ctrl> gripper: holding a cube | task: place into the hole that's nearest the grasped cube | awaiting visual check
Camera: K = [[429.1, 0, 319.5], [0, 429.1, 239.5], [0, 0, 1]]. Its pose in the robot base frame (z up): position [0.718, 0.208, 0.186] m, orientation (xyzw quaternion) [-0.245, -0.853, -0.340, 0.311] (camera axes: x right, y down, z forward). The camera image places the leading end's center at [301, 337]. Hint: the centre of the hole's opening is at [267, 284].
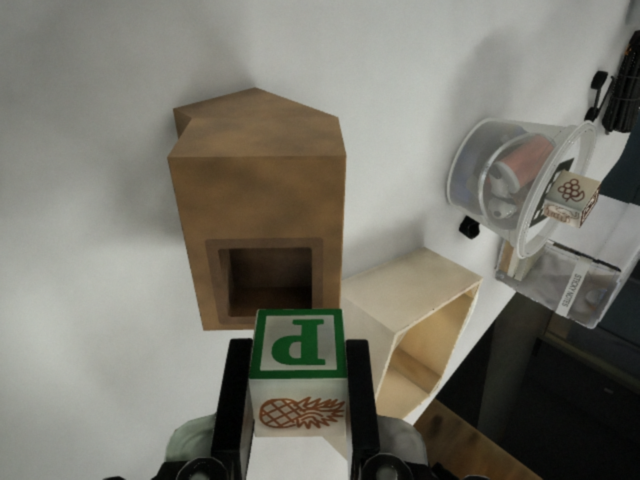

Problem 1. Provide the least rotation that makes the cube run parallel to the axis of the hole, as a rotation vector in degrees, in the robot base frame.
[0, -1, 0]

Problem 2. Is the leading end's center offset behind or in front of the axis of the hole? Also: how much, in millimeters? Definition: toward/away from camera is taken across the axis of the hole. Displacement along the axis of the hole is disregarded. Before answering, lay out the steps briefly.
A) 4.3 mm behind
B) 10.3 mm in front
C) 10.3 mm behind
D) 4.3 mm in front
Leading end at [301, 337], hole at [267, 284]
Gap along the axis ≈ 16.8 mm
Pushed straight in, it lands at [301, 305]
Its miss has a component of 20.1 px away from the viewer
Scale that way ≈ 1.96 px/mm
Offset = 20.1 / 1.96 = 10.3 mm
Answer: C

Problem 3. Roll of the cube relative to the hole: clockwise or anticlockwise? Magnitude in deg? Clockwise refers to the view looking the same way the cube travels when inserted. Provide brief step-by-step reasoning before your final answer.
Across its leading end, its midline runs from [260, 337] to [342, 337]
Matched to the hole, that would run from [260, 337] to [342, 337]
So it's rolled about 0°
Answer: 0°

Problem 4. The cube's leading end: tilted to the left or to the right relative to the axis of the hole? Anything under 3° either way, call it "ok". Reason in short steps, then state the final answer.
Leading end at [301, 337]
20 mm back along its center line: [300, 384]
If it were straight, that would be at [301, 384]
The difference has a component of 1.1 px to the left
At about 3.11 px/mm, that's 1.1 / 3.11 = 0.4 mm
Its rear end leans asin(0.4 / 20) = 1° that way, so its leading end points to the right
Answer: ok

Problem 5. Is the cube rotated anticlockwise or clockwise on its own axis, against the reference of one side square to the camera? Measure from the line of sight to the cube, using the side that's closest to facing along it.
Anticlockwise

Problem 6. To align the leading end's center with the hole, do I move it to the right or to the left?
Left

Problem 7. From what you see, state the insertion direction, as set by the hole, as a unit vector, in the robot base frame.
[-0.63, 0.23, -0.74]

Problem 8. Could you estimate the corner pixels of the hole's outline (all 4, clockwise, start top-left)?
[217, 248], [311, 247], [312, 315], [228, 317]

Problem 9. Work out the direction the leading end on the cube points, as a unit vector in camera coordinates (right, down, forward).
[-0.02, -0.57, 0.82]

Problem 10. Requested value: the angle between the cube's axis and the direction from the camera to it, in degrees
47

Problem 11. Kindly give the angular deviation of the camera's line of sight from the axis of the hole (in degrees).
40

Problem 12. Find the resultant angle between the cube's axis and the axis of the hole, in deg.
1
